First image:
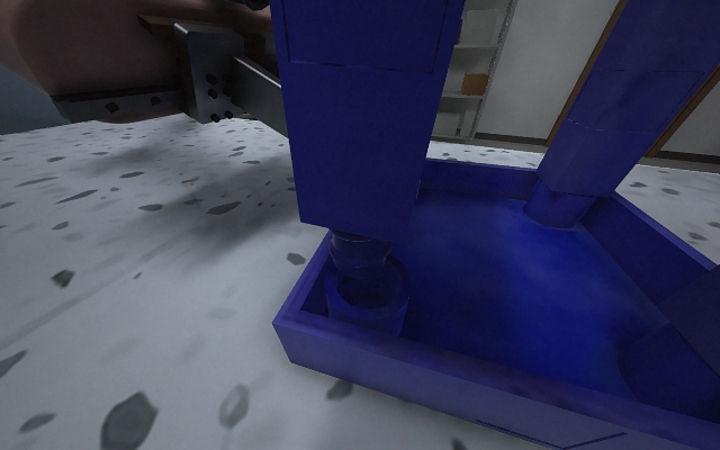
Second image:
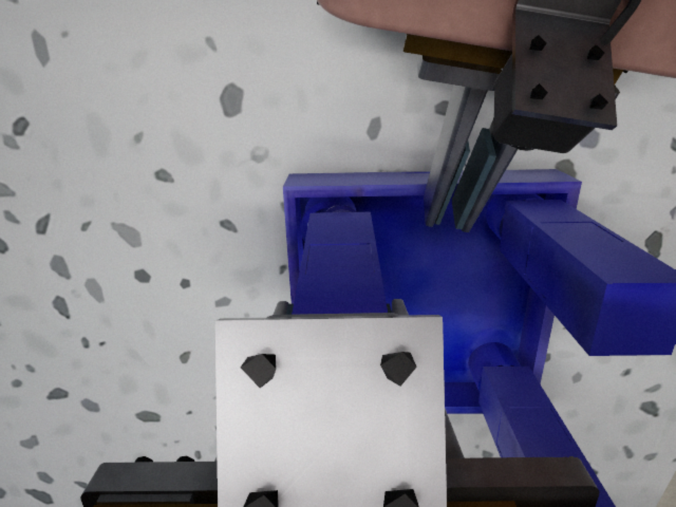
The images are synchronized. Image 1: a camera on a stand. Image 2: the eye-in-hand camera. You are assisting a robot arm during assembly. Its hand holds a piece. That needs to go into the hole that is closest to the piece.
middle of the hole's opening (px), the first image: (367, 278)
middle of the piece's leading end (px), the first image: (359, 258)
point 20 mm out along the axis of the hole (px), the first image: (369, 239)
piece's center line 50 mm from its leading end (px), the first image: (370, 125)
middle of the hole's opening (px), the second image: (329, 228)
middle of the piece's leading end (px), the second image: (341, 221)
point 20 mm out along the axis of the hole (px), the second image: (327, 241)
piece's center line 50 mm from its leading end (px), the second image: (341, 262)
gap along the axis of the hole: 0.002 m
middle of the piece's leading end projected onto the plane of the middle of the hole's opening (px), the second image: (341, 219)
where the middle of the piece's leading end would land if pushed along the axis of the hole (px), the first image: (359, 262)
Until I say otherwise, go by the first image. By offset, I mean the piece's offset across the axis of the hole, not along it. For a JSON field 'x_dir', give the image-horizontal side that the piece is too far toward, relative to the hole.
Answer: left
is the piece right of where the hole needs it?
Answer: no
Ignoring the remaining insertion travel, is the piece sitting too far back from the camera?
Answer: Yes.
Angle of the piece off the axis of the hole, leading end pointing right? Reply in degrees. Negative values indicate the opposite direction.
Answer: -3
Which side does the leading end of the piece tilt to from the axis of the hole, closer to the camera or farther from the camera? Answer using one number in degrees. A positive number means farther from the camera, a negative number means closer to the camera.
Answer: 0
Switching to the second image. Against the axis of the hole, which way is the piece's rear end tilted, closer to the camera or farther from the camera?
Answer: farther
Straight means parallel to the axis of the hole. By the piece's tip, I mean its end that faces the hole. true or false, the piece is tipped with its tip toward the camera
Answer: true
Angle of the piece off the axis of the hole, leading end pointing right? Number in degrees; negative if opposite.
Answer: -1
